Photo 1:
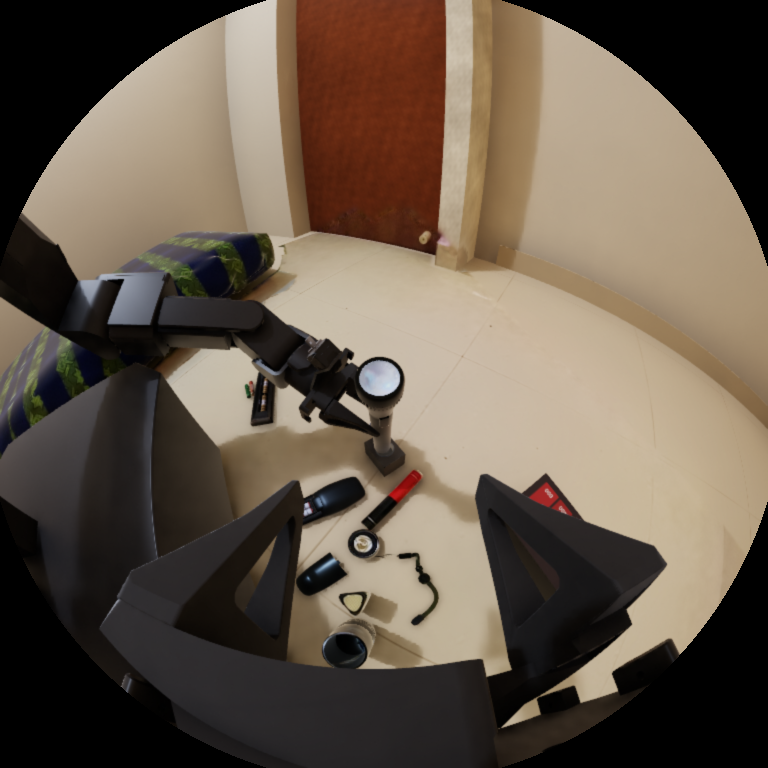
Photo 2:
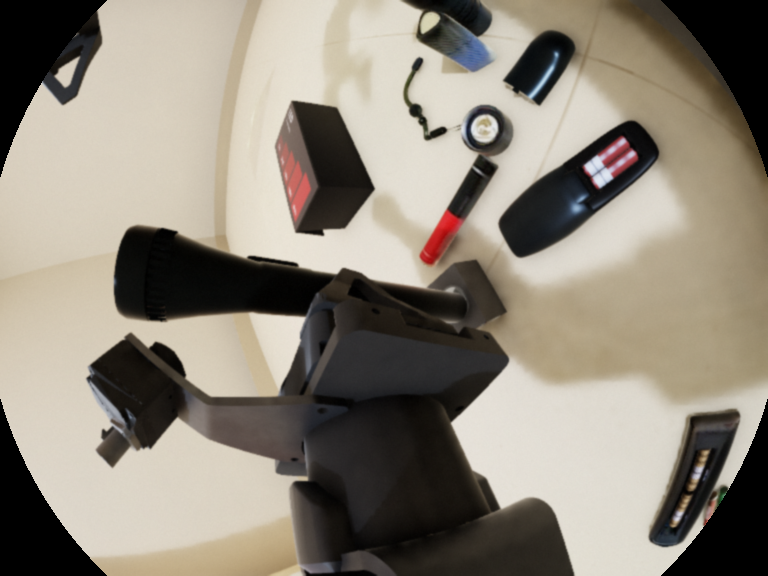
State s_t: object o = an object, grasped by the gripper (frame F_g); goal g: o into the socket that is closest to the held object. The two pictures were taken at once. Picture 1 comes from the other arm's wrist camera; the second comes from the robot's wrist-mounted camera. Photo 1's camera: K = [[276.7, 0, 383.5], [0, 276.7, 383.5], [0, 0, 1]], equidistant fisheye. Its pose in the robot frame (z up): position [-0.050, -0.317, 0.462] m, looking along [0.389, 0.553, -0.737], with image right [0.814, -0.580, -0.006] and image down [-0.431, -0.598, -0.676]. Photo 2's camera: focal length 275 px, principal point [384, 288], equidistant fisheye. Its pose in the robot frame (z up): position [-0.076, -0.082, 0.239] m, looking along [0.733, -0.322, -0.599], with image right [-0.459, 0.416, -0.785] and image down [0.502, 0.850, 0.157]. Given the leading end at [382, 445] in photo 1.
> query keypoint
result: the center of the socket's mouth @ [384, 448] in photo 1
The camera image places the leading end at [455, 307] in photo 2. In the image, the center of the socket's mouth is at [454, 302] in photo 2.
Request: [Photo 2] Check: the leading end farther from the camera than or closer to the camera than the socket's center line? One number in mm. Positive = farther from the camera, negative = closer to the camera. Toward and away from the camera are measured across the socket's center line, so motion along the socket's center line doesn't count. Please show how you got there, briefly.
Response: Photo 2: leading end at [455, 307], socket at [454, 302]
Photo 1: leading end at [382, 445], socket at [384, 448]
Let g be the gap along the axis, d the offset away from photo 2's camera, and s the offset downward in photo 2
s ≈ 4.8 mm
In photo 2 it looks 0.4 mm out along the axis: 0.64 g + 0.77 d - 0.01 s = 0.4
In photo 1 it looks -4.2 mm across the axis (right is positive): 0.93 d - 0.37 s = -4.2
Solving: g = 3.8 mm, d = -2.6 mm
Answer: -2.6
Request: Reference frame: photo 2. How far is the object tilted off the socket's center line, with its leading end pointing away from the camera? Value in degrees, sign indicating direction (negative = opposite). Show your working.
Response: Leading end at [455, 307]
50 mm back along its center line: [417, 304]
If it were straight, that would be at [416, 320]
The difference has a component of 4.1 px closer to the camera
At about 0.85 px/mm, that's 4.1 / 0.85 = 4.8 mm
Its back end leans asin(4.8 / 50) = 6° that way, so its leading end points farther from the camera
Answer: 6
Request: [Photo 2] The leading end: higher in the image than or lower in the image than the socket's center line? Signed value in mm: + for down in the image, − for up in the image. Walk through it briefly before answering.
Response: Leading end at [455, 307], socket at [454, 302]
Gap along the axis ≈ 3.9 mm
Pushed straight in, it lands at [457, 307]
Its miss has a component of 5.1 px down in the image
Scale that way ≈ 1.07 px/mm
Offset = 5.1 / 1.07 = 4.8 mm
Answer: 4.8
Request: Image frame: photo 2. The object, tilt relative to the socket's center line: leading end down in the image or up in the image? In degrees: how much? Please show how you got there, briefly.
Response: Leading end at [455, 307]
50 mm back along its center line: [417, 304]
If it were straight, that would be at [416, 320]
The difference has a component of 15.5 px up in the image
At about 1.26 px/mm, that's 15.5 / 1.26 = 12.3 mm
Its back end leans asin(12.3 / 50) = 14° that way, so its leading end points down in the image
Answer: down, 14°
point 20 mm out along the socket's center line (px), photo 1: [384, 442]
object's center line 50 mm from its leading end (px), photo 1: [381, 437]
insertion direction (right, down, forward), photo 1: [0.01, 0.68, 0.74]
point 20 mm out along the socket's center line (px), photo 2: [440, 307]
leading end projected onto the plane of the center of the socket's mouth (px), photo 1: [382, 446]
